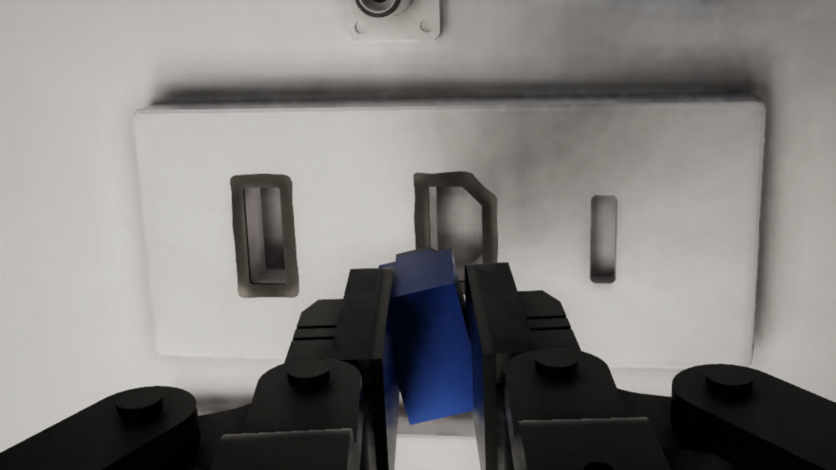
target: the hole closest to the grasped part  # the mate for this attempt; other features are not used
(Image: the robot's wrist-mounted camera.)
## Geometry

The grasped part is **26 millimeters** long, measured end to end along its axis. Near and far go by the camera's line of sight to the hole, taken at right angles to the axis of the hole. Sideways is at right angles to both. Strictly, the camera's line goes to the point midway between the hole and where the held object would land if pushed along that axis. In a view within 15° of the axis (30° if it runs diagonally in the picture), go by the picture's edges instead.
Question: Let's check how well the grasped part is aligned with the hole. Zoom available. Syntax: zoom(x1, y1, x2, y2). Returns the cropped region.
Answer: zoom(270, 120, 590, 440)
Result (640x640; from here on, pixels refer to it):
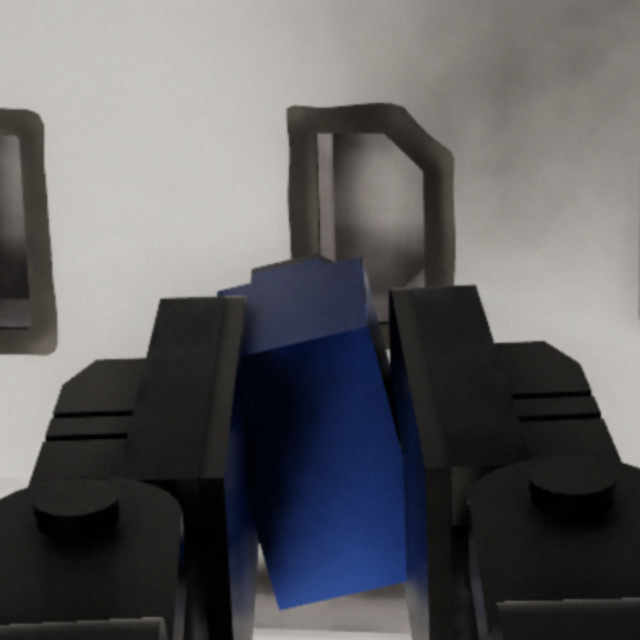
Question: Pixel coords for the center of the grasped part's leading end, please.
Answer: (319, 344)
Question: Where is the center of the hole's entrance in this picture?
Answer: (370, 231)
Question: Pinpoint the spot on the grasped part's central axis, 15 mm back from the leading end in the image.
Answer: (321, 412)
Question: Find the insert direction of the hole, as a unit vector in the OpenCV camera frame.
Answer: [0.15, -0.24, 0.96]
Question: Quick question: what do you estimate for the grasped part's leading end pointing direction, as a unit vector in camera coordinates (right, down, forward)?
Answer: [0.00, -0.30, 0.95]
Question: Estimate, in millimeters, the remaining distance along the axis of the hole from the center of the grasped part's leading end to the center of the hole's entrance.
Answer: 15.8 mm
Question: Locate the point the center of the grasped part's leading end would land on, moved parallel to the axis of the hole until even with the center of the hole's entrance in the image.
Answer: (341, 295)
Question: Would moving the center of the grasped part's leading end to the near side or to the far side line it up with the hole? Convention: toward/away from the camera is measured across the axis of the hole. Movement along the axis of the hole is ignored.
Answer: Near side
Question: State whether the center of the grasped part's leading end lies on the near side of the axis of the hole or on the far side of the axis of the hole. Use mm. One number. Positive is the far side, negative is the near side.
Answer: 6.8
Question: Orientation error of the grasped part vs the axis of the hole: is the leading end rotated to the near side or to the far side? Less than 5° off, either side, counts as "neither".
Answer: neither
